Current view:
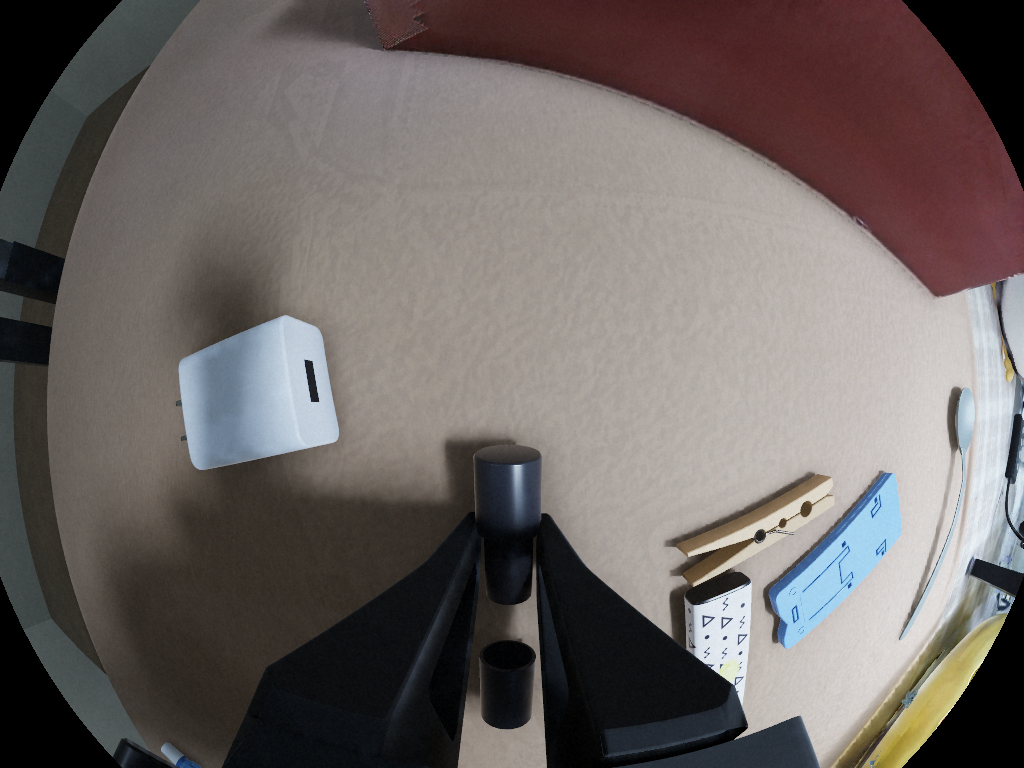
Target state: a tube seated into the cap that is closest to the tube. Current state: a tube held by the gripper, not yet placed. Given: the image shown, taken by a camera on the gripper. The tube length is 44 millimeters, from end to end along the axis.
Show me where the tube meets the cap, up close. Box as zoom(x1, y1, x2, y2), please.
zoom(270, 370, 650, 750)
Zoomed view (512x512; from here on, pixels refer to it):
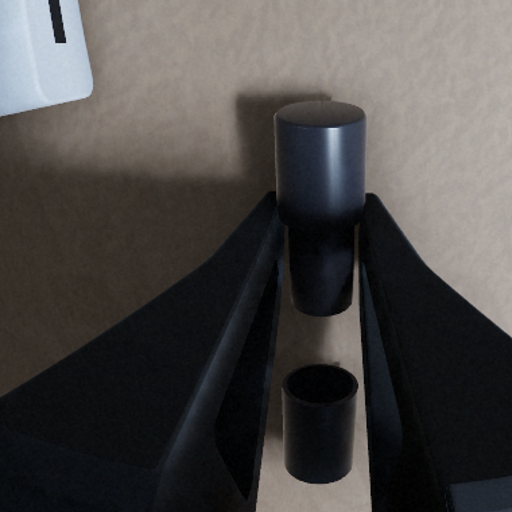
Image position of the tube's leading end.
(321, 298)
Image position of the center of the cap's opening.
(320, 383)
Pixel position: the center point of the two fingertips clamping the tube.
(321, 213)
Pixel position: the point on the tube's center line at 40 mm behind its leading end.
(320, 130)
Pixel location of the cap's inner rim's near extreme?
(319, 403)
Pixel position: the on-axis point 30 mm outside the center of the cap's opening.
(322, 276)
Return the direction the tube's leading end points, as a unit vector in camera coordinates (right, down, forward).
[0.00, 0.99, 0.10]
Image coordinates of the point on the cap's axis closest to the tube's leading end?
(322, 302)
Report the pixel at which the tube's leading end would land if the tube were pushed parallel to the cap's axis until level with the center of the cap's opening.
(320, 379)
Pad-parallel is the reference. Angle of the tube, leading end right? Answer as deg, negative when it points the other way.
1
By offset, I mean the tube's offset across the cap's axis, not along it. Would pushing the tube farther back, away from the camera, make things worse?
Yes
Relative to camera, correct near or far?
Near
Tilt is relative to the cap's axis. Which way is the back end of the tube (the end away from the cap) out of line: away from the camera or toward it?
Toward it
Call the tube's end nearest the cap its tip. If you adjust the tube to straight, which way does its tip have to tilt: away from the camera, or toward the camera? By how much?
Toward the camera, 9 degrees
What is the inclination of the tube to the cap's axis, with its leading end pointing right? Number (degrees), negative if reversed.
1
